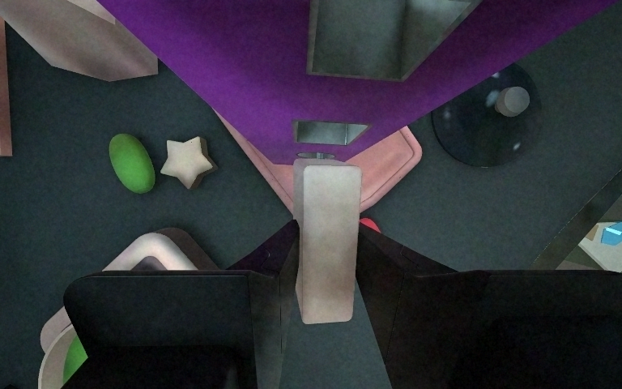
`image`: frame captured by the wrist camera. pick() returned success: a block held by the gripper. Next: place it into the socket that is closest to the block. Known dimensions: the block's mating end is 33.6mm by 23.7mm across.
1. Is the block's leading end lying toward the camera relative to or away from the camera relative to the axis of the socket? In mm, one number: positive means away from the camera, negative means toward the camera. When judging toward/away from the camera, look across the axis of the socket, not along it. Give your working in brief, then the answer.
Leading end at (323, 160), socket at (326, 135)
Gap along the axis ≈ 10.9 mm
Pushed straight in, it lands at (325, 136)
Its miss has a component of 0.9 px away from the camera
Scale that way ≈ 0.57 px/mm
Offset = 0.9 / 0.57 = 1.6 mm
Final answer: +1.6

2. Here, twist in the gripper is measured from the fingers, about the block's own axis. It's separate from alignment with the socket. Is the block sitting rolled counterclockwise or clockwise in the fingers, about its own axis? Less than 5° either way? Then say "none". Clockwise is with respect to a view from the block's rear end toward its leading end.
Clockwise

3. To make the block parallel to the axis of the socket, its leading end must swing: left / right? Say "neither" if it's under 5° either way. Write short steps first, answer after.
Leading end at (323, 160)
50 mm back along its center line: (319, 262)
If it were straight, that would be at (317, 272)
The difference has a component of 1.3 px right
At about 2.12 px/mm, that's 1.3 / 2.12 = 0.6 mm
Its rear end leans asin(0.6 / 50) = 1° that way, so its leading end points left
Final answer: neither

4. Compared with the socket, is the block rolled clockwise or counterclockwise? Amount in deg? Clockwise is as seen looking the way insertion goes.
Clockwise, 9°

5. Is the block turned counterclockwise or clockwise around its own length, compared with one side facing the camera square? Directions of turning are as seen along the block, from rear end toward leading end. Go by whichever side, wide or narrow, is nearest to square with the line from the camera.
Clockwise

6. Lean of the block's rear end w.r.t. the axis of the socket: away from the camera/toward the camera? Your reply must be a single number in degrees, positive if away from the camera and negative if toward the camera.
+12

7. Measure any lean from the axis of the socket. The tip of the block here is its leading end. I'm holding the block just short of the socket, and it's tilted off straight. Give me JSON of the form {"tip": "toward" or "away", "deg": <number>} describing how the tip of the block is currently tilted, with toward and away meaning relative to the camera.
{"tip": "toward", "deg": 12}

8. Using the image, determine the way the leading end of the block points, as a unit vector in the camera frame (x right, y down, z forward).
[0.03, -0.97, -0.24]

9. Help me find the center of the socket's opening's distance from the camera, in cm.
9.8 cm

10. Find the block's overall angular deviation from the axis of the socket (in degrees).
12°
